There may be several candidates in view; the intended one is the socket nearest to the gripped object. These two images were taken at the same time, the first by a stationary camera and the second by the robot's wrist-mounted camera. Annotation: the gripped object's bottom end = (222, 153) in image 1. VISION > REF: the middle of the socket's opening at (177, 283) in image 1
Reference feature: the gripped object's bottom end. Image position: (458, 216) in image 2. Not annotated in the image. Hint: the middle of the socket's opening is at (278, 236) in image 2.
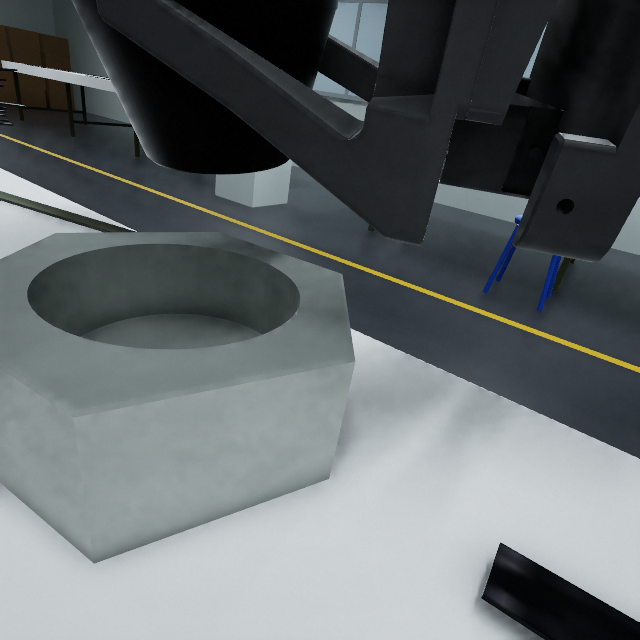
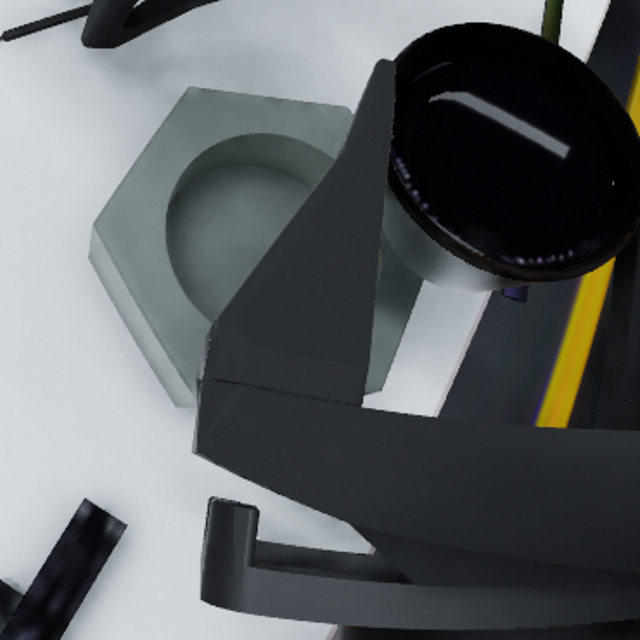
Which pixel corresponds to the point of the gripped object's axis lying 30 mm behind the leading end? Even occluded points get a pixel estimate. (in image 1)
(212, 36)
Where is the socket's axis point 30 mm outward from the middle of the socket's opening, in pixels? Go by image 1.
(177, 157)
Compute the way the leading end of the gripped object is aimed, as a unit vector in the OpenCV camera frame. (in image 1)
[-0.05, 0.81, 0.58]
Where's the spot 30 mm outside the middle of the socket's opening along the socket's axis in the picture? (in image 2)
(314, 199)
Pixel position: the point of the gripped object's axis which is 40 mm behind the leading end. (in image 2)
(522, 137)
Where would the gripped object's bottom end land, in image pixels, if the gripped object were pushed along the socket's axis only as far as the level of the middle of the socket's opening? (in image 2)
(412, 246)
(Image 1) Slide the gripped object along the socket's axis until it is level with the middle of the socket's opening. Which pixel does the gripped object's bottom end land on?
(218, 239)
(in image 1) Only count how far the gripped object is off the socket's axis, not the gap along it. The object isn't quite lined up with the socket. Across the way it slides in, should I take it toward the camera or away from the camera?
toward
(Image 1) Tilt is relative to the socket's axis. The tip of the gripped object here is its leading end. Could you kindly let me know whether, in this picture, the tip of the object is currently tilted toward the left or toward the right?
The tip is tilted toward the right.
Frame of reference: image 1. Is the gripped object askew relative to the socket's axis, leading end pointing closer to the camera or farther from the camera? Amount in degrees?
Farther, 7 degrees
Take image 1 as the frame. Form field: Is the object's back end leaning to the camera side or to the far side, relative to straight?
The back end leans 7° to the camera side.
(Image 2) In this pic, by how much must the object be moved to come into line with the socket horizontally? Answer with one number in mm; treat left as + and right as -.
+40.4 mm
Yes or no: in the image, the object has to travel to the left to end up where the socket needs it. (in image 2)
Yes
